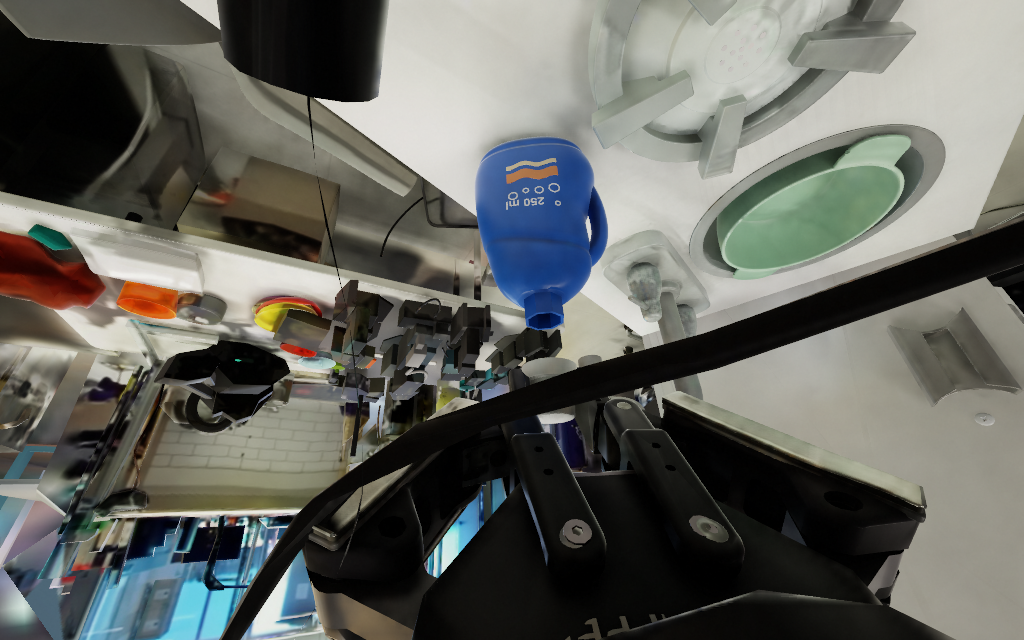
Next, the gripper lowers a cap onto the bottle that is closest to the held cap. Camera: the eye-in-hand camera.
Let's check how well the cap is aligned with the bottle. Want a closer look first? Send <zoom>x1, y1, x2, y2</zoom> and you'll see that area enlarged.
<zoom>440, 260, 630, 450</zoom>
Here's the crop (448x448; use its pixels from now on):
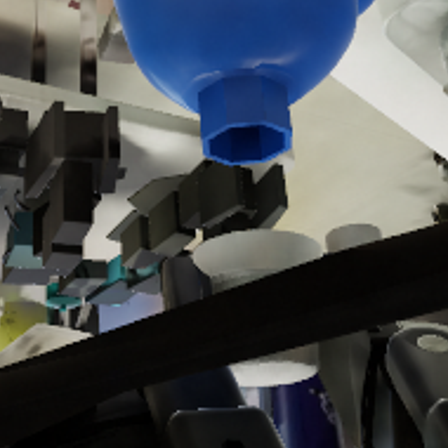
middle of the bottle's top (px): [247, 144]
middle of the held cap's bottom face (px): [256, 252]
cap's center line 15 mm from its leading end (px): [263, 328]
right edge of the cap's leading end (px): [323, 246]
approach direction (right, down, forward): [-0.05, -0.88, 0.47]
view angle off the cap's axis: 69.8°
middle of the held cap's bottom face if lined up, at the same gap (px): [258, 256]
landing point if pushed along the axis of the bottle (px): [245, 139]
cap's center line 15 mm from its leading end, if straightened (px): [264, 328]

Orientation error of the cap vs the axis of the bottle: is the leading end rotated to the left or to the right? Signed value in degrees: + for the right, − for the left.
0.9
